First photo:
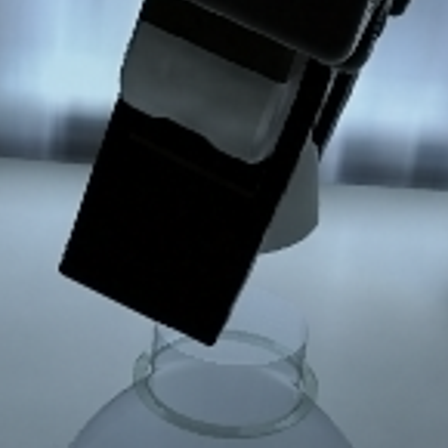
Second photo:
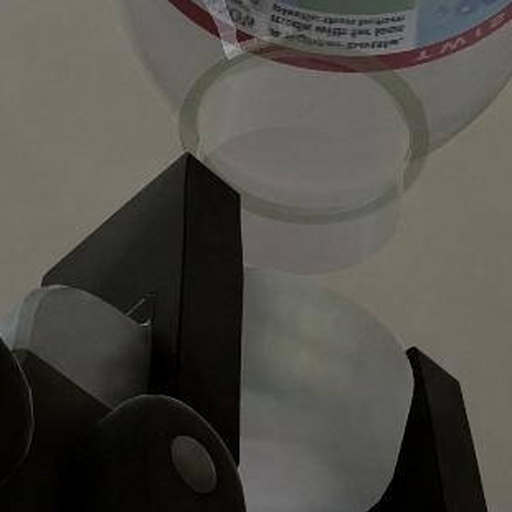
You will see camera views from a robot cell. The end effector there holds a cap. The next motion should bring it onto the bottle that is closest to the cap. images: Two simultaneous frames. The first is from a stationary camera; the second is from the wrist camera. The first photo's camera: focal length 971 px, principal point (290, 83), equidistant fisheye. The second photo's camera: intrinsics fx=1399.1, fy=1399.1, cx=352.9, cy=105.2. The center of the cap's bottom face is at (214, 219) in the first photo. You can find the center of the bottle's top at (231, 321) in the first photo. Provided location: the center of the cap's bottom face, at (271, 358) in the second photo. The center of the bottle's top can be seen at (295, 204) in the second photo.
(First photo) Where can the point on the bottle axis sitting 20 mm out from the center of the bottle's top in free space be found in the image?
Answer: (245, 198)
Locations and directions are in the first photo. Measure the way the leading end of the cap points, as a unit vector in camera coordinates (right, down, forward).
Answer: [-0.02, 0.98, 0.22]
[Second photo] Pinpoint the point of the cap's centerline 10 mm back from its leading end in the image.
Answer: (246, 444)
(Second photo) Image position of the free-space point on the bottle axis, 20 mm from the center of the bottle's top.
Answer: (275, 357)
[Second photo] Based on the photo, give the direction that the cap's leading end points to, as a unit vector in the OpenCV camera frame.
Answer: [0.19, -0.68, 0.71]
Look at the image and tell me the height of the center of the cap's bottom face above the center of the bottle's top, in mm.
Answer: 17 mm
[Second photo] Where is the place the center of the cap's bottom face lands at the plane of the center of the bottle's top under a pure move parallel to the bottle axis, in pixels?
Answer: (288, 231)
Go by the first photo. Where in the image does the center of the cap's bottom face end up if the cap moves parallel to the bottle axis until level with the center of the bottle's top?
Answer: (204, 324)
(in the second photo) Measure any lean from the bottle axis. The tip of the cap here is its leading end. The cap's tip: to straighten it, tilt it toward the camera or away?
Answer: Away, by 2°.
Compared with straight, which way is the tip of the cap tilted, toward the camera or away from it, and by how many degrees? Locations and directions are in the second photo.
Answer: Toward the camera, 2°
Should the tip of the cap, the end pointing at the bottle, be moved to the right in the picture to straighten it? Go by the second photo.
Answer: No
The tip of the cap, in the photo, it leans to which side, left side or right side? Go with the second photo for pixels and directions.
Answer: right
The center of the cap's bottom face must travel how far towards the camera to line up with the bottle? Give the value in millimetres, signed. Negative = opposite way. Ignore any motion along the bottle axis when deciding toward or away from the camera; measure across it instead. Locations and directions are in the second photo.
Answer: +4
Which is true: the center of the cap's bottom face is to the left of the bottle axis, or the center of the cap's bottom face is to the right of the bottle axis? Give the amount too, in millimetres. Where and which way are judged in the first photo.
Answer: left, 4 mm
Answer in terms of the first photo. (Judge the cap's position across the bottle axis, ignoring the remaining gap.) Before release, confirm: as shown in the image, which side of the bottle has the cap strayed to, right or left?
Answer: Left
